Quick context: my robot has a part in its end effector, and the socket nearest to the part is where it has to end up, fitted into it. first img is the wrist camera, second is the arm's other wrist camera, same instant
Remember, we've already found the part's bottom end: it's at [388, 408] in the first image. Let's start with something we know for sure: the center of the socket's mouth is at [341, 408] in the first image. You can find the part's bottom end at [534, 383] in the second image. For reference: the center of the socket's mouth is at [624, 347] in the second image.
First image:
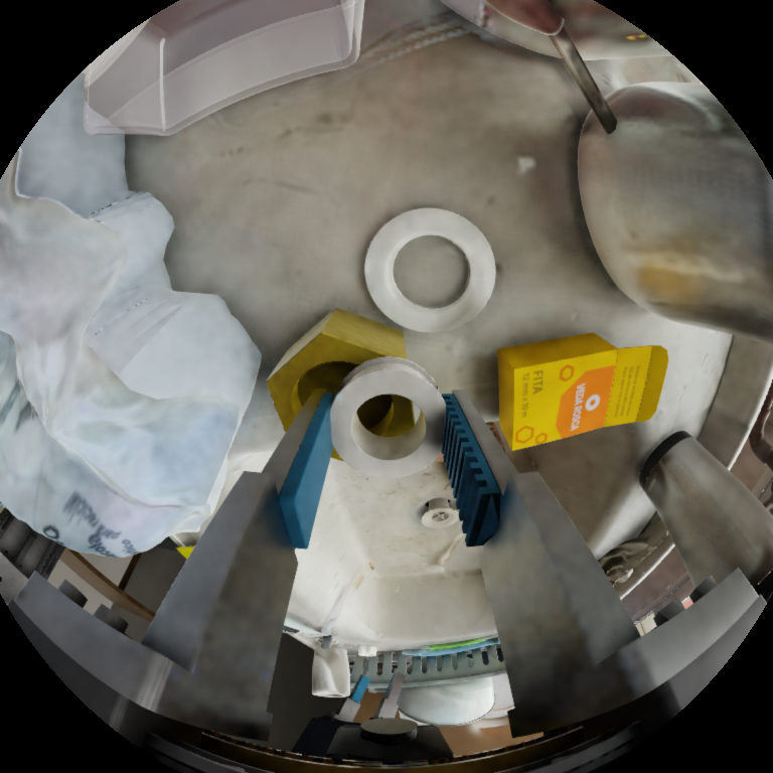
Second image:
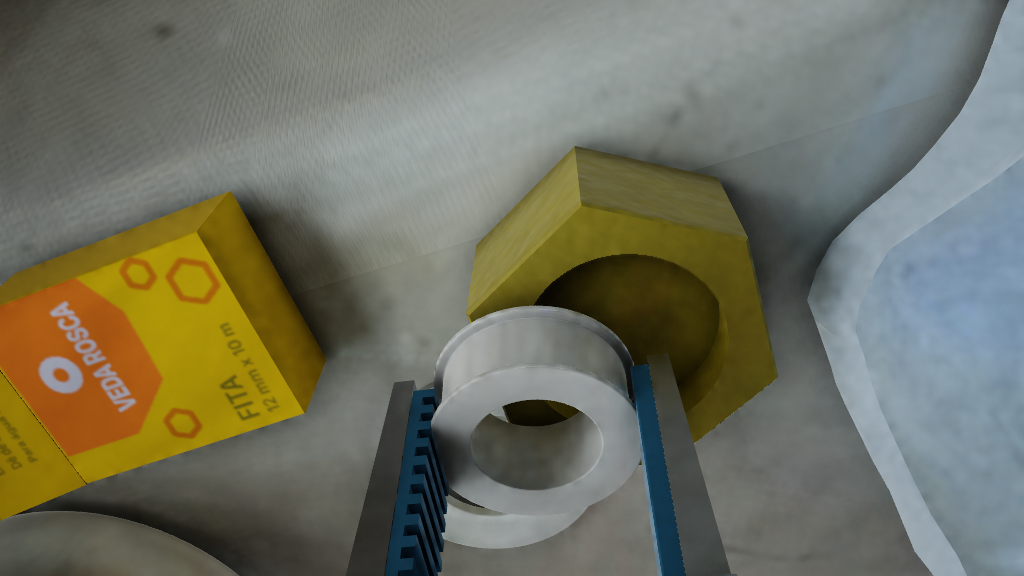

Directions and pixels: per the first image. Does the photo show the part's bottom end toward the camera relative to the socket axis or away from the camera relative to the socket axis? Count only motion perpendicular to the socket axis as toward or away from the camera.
Toward
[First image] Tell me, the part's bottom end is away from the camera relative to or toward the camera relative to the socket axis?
Toward
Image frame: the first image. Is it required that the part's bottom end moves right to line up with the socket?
No
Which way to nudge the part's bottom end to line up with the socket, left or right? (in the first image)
Left
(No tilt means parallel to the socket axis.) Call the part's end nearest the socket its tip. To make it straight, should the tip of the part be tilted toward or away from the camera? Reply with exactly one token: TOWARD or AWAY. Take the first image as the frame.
TOWARD
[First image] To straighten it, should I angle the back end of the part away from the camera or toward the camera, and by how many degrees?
Away from the camera, 11 degrees
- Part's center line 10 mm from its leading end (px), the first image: [388, 421]
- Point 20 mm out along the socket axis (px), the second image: [634, 410]
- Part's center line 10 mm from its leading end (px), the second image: [535, 423]
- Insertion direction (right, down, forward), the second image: [0.03, -0.45, 0.89]
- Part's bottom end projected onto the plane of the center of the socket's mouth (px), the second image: [534, 371]
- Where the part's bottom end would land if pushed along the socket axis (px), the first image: [388, 402]
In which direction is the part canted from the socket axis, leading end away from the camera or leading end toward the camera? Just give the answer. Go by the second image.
Toward
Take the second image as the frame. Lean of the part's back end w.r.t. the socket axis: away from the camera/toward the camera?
Away
